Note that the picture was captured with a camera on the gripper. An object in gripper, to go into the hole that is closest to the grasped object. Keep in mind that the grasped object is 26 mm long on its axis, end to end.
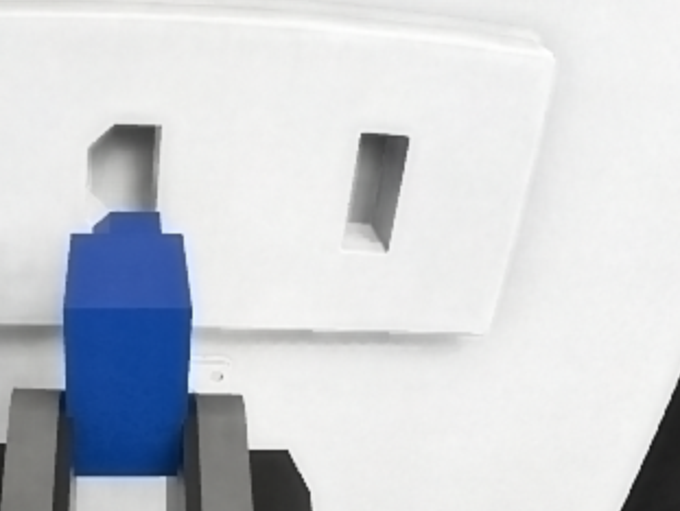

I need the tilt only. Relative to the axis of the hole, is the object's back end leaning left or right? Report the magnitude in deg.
1 degree left
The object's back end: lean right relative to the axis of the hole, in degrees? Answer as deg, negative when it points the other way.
-1
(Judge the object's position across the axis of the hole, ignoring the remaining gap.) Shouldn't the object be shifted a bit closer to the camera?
Yes
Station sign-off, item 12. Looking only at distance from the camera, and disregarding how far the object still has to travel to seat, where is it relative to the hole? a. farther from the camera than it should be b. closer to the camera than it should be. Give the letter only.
a
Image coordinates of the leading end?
(125,272)
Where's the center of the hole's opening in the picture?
(122,185)
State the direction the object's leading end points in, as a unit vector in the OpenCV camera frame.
[-0.06, -0.60, 0.80]
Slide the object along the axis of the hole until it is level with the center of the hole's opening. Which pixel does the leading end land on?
(122,195)
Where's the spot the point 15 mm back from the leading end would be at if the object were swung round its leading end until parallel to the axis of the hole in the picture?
(128,338)
